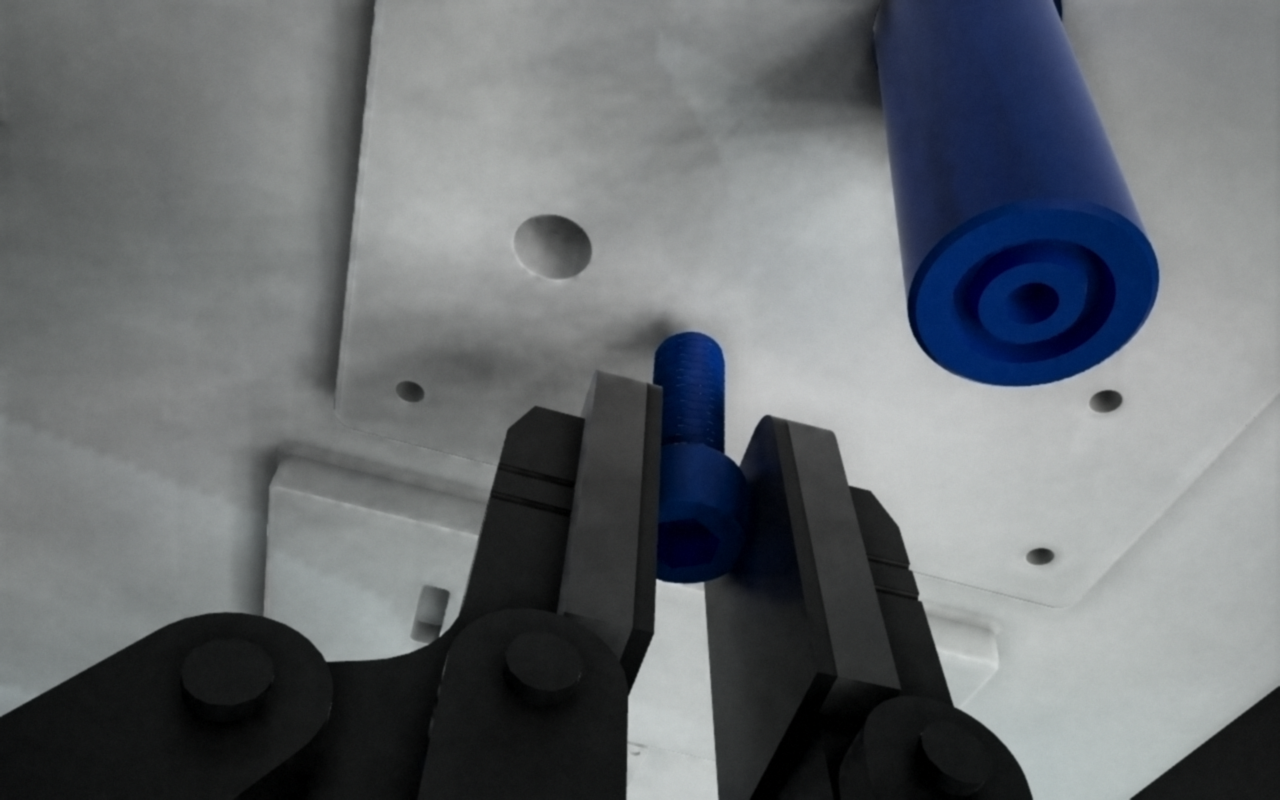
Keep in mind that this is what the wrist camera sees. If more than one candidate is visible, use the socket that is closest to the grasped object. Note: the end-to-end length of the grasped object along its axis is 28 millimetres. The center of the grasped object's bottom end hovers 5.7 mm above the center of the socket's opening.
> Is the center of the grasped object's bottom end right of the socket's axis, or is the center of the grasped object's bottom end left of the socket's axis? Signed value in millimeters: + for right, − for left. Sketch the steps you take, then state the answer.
Leading end at (689, 359), socket at (552, 248)
Gap along the axis ≈ 5.7 mm
Pushed straight in, it lands at (692, 327)
Its miss has a component of 152.2 px right
Scale that way ≈ 8.5 px/mm
Offset = 152.2 / 8.5 = 17.9 mm
Answer: 17.9
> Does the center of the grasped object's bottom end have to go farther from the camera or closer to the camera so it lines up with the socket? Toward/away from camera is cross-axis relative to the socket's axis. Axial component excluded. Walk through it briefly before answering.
Leading end at (689, 359), socket at (552, 248)
Gap along the axis ≈ 5.7 mm
Pushed straight in, it lands at (692, 327)
Its miss has a component of 52.9 px farther from the camera
Scale that way ≈ 6.68 px/mm
Offset = 52.9 / 6.68 = 7.9 mm
Answer: closer
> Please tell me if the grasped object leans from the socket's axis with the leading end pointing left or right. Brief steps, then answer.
Leading end at (689, 359)
20 mm back along its center line: (685, 484)
If it were straight, that would be at (676, 486)
The difference has a component of 7.4 px right
At about 9.64 px/mm, that's 7.4 / 9.64 = 0.8 mm
Its back end leans asin(0.8 / 20) = 2° that way, so its leading end points left
Answer: left
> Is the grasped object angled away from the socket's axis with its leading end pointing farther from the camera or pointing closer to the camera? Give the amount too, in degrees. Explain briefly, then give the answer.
If it were straight, the grasped object would be seen about 42° from end-on
It's seen about 40° from end-on
Its back end leans 42 - 40 = 2° closer to the camera, so its leading end points farther from the camera
Answer: 2° farther
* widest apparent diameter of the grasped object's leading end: 70 px
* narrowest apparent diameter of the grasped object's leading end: 53 px
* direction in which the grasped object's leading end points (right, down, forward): [0.06, -0.68, 0.73]
